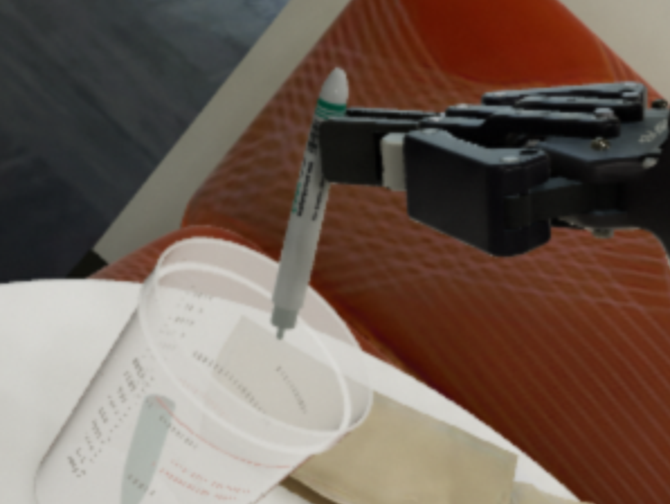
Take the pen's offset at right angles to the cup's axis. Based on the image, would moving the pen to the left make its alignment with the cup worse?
No

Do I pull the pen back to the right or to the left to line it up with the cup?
left

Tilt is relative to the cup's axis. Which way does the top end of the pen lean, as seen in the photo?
Left
